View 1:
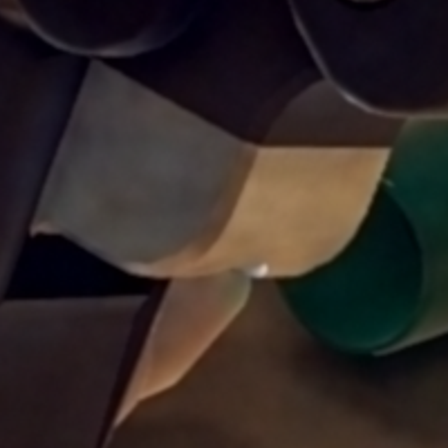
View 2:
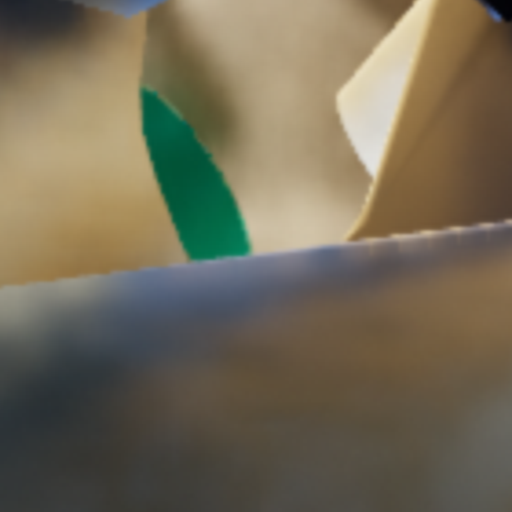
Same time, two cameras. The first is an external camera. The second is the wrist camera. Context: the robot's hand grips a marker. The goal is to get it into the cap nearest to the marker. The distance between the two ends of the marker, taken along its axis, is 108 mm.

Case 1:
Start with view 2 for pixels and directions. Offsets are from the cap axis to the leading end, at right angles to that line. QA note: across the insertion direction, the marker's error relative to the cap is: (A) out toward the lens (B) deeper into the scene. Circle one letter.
B
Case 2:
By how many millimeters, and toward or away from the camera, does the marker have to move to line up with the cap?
1.8 mm toward the camera.
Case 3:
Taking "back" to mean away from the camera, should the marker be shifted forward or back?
forward
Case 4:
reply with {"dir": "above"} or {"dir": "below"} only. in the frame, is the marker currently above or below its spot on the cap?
{"dir": "below"}
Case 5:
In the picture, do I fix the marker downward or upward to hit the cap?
Fix it upward in the picture.
